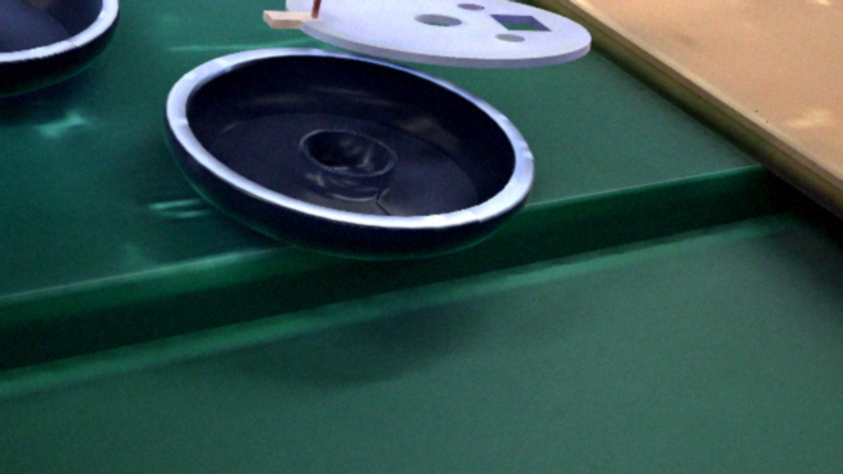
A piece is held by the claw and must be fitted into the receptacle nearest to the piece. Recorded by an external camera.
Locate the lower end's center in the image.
(427, 29)

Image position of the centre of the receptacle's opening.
(353, 129)

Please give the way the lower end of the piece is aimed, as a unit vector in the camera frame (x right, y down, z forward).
[-0.09, 0.93, 0.36]

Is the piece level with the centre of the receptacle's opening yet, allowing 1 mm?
no

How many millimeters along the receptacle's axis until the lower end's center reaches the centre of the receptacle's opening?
15.7 mm

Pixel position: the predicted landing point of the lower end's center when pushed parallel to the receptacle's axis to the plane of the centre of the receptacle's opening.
(411, 105)

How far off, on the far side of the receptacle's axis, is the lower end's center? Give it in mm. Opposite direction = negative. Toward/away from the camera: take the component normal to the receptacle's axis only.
14.7

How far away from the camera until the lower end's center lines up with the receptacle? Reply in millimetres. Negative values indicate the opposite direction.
-14.7

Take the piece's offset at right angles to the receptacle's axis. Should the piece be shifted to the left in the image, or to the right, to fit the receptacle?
It should be shifted to the left.

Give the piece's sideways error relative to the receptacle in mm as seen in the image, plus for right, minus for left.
+9.6 mm

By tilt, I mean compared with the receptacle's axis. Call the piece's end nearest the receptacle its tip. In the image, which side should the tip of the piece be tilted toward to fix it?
Left

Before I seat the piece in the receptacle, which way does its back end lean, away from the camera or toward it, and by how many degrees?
Away from the camera, by 9 degrees.

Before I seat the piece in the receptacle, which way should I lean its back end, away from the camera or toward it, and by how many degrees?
Toward the camera, by 9 degrees.
